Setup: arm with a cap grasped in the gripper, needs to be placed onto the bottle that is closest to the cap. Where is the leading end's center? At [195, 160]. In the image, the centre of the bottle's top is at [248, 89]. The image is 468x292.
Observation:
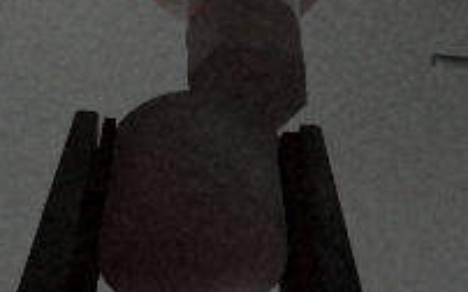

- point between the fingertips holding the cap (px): [196, 151]
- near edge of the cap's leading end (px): [191, 89]
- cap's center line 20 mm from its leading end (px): [193, 249]
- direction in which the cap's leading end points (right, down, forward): [-0.05, -0.48, 0.87]
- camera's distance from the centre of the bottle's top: 14.1 cm
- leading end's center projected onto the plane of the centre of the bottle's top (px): [196, 111]
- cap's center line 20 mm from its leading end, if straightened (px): [194, 250]
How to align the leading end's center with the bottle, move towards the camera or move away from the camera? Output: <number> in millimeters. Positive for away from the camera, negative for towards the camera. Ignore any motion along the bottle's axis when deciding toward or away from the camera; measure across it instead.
-4.8
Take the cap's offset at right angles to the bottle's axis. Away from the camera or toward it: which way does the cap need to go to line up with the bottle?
toward
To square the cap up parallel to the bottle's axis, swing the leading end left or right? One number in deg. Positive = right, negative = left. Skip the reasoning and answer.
0
